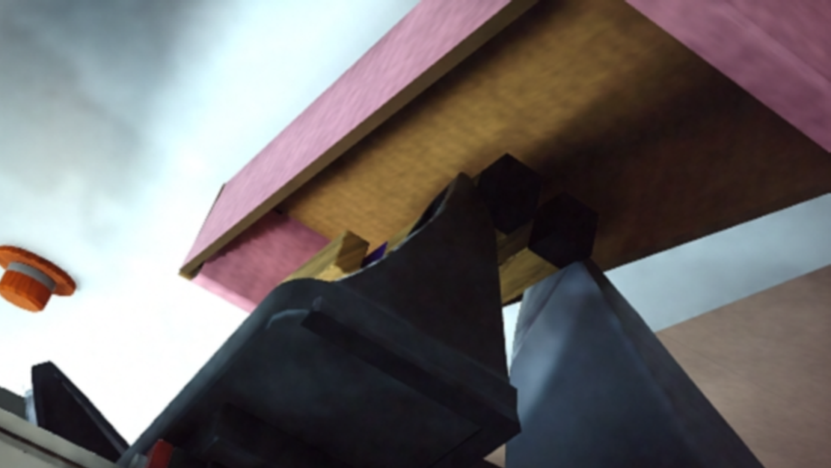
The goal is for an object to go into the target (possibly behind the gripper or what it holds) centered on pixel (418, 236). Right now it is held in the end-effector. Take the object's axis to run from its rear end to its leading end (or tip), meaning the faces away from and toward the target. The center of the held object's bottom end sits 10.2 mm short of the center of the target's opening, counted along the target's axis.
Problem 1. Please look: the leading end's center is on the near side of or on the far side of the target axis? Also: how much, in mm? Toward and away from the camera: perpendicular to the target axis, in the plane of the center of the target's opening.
2.4 mm to the far side
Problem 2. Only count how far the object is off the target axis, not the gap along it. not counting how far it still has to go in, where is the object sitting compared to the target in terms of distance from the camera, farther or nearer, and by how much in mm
farther, 2.4 mm
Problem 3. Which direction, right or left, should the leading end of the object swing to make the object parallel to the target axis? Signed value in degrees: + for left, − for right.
-3
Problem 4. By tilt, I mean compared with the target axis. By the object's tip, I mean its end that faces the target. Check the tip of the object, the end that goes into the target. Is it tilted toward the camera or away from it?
Away from it
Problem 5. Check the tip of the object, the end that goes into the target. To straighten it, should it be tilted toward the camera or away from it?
Toward the camera
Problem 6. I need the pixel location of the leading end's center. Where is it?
(400, 284)
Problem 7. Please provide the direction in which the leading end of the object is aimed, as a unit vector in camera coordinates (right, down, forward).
[0.29, -0.80, 0.53]
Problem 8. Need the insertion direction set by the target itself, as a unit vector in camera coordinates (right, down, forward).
[0.35, -0.85, 0.40]
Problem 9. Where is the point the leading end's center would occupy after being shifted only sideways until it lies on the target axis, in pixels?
(401, 279)
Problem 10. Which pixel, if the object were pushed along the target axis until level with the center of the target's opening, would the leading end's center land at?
(417, 242)
